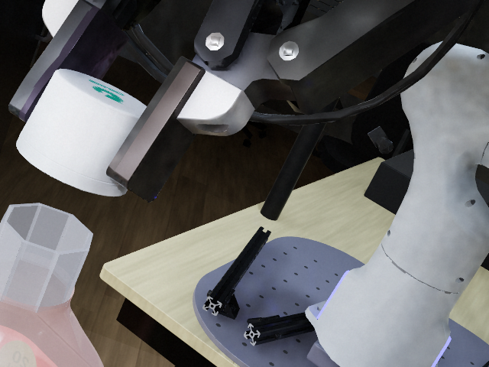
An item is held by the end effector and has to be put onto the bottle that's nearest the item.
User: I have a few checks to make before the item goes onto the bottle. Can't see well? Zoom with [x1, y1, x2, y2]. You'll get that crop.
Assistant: [0, 40, 260, 300]
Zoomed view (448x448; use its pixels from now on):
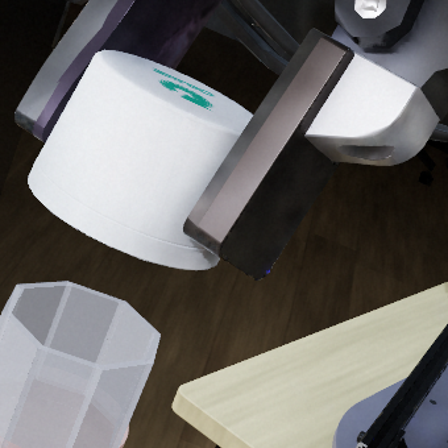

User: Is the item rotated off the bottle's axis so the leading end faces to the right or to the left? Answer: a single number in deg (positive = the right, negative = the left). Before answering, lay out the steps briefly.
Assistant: Leading end at (125, 219)
20 mm back along its center line: (176, 110)
If it were straight, that would be at (167, 110)
The difference has a component of 8.8 px to the right
At about 6.51 px/mm, that's 8.8 / 6.51 = 1.4 mm
Its tail end leans asin(1.4 / 20) = 4° that way, so its leading end points to the left
Final answer: -4
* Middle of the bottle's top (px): (84, 323)

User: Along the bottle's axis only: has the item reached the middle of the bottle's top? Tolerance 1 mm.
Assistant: No
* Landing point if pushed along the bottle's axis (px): (85, 324)
